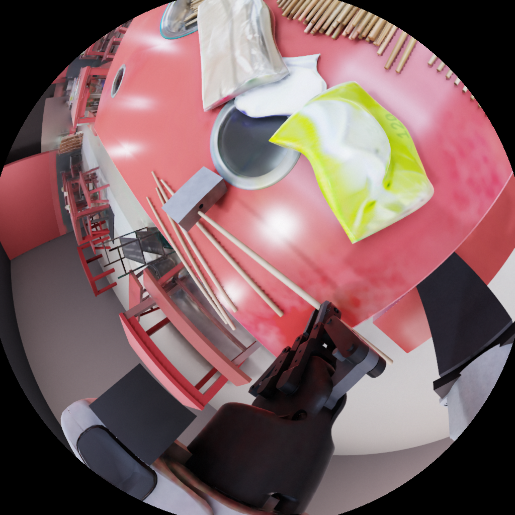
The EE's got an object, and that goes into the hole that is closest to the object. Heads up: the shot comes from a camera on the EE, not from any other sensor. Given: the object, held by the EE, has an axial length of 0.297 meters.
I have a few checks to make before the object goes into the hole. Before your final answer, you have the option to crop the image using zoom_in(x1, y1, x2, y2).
zoom_in(150, 160, 250, 260)
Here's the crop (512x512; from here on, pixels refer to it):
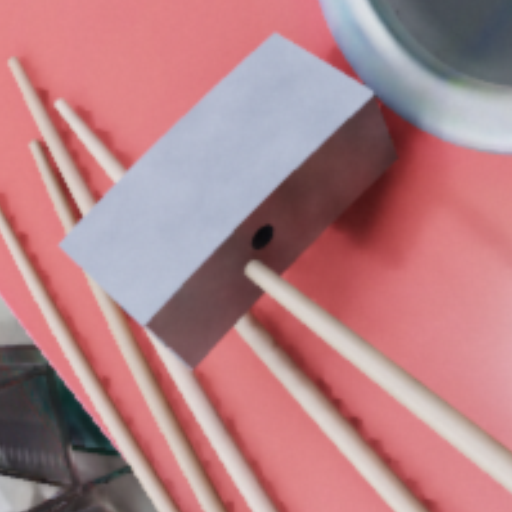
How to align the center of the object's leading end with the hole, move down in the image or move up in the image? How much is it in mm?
up, 7 mm
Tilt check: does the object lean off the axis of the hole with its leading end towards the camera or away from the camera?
towards
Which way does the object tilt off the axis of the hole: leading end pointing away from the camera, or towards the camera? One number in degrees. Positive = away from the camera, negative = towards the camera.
-5.8
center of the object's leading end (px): (250, 266)
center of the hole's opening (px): (262, 237)
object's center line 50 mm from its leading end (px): (418, 398)
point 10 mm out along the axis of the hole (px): (291, 259)
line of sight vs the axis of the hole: 54.0°
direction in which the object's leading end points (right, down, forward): [-0.78, -0.61, 0.12]
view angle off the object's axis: 60.3°
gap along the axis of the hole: 2 mm
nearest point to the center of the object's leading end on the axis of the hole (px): (269, 242)
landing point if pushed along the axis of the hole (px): (244, 261)
